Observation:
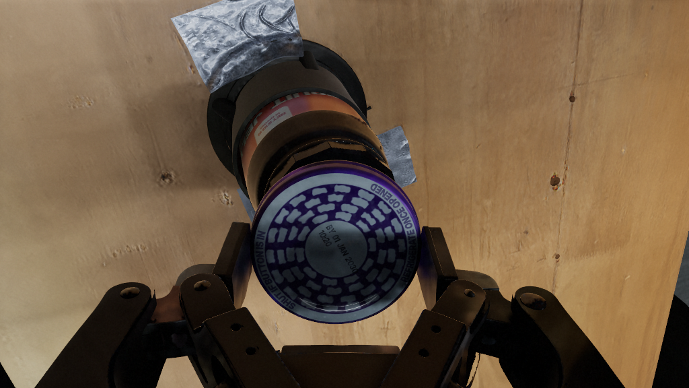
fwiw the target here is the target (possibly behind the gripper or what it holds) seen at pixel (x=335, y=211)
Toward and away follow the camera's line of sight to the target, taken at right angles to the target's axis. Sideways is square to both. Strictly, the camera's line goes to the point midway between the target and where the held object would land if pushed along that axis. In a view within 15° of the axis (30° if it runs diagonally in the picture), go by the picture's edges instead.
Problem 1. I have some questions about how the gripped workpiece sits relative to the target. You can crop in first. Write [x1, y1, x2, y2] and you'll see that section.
[150, 30, 490, 370]
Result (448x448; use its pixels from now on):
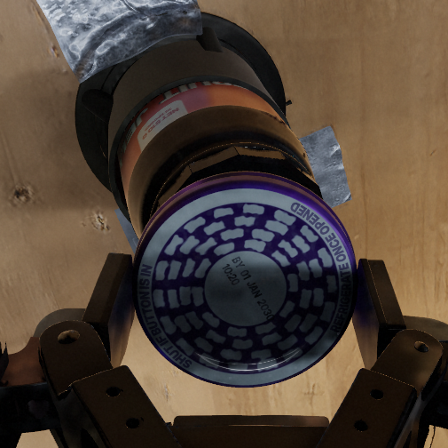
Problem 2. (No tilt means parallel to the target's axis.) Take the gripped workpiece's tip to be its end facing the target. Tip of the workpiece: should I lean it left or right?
Left.
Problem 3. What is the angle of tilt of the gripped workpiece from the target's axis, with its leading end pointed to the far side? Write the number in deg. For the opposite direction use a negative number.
11
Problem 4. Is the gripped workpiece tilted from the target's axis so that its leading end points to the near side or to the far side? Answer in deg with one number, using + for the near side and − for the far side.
-11
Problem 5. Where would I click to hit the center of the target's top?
(244, 239)
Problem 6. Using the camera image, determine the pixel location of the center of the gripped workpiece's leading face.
(245, 278)
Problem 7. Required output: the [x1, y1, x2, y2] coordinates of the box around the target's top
[154, 155, 329, 314]
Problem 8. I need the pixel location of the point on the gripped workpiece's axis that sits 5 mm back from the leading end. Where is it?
(245, 285)
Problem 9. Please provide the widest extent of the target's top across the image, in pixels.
179
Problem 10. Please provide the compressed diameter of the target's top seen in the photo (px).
153
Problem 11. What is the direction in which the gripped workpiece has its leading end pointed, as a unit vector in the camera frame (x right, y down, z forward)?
[-0.03, -0.33, 0.94]
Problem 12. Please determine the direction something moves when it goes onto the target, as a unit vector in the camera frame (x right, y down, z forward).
[-0.25, -0.43, 0.87]
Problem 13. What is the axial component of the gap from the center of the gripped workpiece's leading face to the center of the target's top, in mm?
23.9
